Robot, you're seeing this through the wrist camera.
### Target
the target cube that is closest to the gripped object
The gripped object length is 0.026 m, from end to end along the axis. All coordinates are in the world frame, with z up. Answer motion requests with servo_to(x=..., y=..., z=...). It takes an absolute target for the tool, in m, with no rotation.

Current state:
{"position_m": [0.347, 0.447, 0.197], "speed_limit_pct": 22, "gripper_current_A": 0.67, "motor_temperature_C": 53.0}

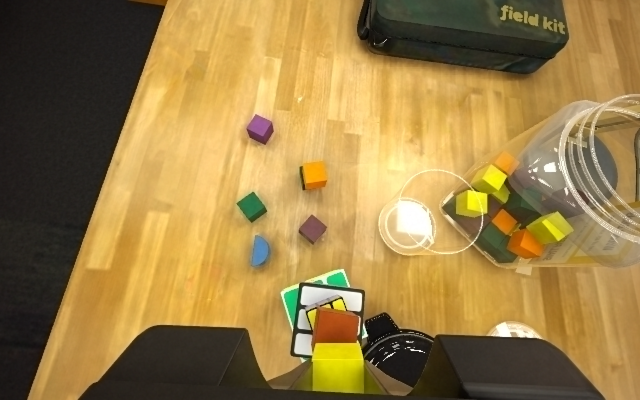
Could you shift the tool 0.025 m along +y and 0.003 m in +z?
servo_to(x=0.347, y=0.472, z=0.200)
